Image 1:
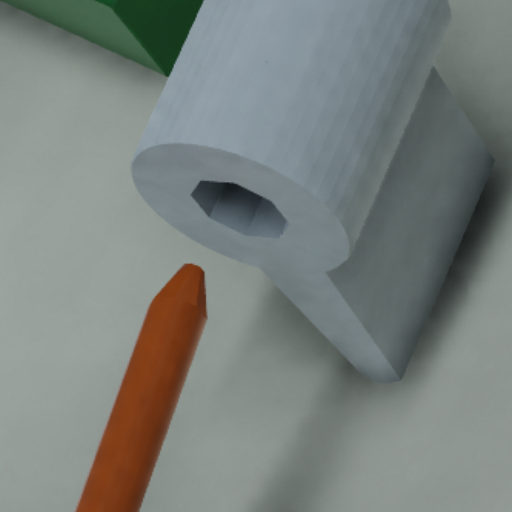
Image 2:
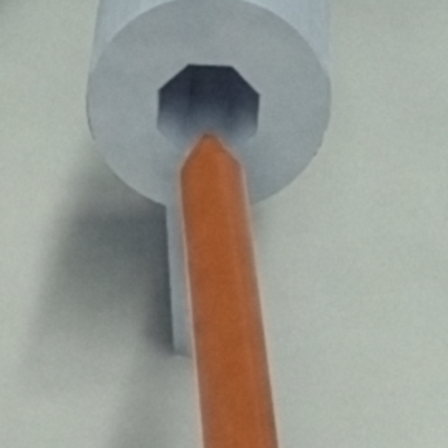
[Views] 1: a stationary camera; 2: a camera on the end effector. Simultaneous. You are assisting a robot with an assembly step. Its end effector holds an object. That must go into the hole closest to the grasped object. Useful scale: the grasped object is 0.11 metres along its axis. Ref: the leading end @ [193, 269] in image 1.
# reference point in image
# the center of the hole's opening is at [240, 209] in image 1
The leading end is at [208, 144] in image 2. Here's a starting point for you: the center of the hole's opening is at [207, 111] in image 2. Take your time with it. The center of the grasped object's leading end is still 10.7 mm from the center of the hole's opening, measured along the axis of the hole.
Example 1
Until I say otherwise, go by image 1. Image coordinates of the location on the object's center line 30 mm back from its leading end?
[113, 490]
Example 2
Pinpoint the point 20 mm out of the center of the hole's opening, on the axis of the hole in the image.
[175, 355]
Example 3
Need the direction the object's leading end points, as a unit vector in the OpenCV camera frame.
[0.30, -0.82, 0.48]
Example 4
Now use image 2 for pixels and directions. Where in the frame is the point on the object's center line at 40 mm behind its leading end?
[236, 419]
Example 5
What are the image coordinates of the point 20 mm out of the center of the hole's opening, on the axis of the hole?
[199, 231]
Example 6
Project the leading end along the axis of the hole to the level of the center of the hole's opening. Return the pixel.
[212, 82]
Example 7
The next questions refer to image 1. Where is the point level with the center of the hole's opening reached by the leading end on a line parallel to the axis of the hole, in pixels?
[227, 191]
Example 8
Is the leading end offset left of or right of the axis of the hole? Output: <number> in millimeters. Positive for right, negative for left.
-2
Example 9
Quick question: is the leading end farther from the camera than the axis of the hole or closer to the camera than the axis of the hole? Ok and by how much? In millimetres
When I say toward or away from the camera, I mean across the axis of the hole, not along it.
closer, 3 mm
